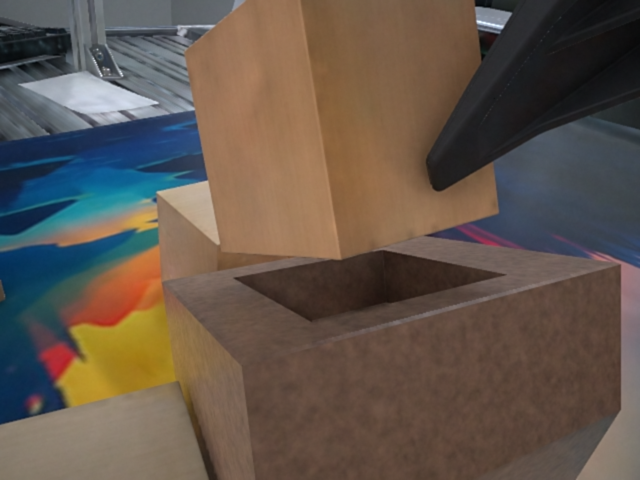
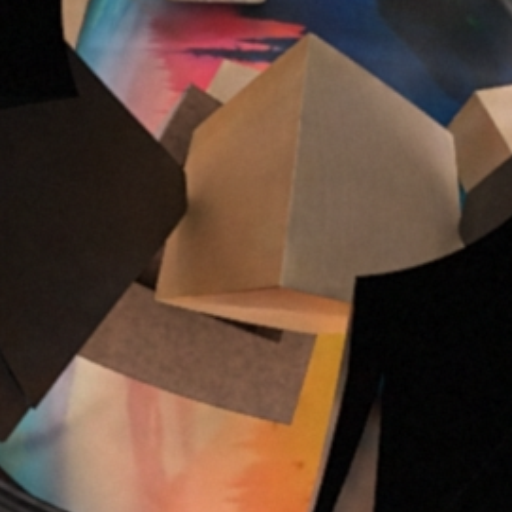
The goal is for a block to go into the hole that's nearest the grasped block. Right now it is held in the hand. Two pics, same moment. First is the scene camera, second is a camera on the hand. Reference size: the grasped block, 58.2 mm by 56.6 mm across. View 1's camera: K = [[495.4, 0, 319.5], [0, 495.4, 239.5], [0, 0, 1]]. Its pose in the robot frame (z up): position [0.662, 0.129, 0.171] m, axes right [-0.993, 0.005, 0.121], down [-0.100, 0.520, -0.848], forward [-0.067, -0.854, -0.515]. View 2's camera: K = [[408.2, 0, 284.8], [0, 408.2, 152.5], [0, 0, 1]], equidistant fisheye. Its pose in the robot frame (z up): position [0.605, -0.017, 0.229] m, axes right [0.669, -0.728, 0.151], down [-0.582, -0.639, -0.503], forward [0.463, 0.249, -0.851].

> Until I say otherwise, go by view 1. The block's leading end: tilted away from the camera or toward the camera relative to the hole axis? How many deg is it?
Toward, 1°

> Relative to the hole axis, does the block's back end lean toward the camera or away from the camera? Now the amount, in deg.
Away, 1°

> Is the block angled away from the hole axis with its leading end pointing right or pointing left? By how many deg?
Right, 4°

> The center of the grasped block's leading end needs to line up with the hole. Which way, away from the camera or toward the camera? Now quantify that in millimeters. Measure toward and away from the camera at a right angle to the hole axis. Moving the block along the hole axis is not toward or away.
Toward, 0.2 mm

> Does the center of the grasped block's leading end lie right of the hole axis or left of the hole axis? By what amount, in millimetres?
0.0 mm

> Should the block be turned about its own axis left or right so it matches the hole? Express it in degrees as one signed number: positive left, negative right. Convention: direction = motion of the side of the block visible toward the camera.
+10
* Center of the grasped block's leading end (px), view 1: (353, 234)
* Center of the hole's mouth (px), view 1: (356, 276)
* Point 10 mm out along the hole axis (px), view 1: (354, 242)
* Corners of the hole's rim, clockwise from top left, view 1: (232, 277), (382, 249), (508, 274), (312, 322)
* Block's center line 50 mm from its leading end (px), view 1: (325, 56)
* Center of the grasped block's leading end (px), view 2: (253, 236)
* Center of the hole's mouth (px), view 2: (236, 241)
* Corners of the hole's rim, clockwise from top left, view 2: (196, 135), (318, 209), (279, 344), (129, 279)
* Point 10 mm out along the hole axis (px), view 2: (249, 237)
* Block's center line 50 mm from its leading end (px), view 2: (366, 198)
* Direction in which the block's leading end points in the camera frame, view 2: [-0.60, 0.34, 0.72]
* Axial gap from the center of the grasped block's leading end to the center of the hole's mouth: 12.4 mm
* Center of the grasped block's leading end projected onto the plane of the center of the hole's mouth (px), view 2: (236, 242)
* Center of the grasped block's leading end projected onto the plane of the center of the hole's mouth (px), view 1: (356, 276)
